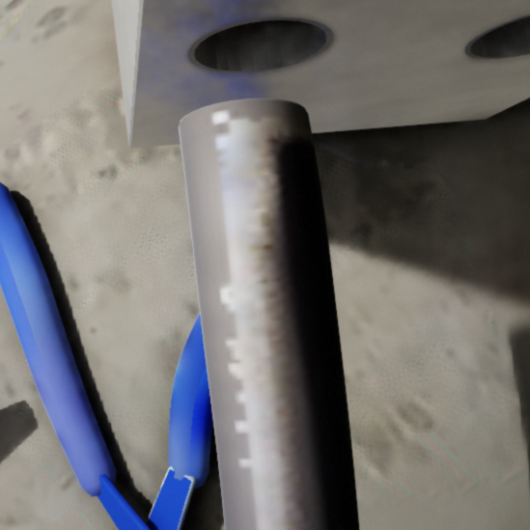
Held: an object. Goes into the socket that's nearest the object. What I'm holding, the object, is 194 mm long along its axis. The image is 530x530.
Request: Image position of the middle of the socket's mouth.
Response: (260, 48)
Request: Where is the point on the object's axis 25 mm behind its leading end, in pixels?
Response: (265, 292)
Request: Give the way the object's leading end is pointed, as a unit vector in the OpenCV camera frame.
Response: [-0.13, -0.99, 0.08]
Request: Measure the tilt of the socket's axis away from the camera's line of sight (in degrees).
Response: 69
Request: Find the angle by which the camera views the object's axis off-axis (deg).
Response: 75
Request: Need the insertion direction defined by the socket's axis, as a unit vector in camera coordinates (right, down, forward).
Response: [-0.14, -0.99, 0.10]
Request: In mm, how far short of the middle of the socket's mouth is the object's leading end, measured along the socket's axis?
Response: 10 mm
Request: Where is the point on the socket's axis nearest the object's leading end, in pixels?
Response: (270, 115)
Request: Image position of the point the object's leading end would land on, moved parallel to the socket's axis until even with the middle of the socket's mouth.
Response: (233, 48)
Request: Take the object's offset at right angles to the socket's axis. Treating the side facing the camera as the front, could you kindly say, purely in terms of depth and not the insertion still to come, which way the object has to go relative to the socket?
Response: Toward the back
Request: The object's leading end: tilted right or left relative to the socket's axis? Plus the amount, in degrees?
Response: 1 degree right
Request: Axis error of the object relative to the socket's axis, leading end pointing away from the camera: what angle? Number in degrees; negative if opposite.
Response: -1
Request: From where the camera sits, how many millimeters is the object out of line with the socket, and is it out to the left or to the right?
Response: 4 mm, to the left
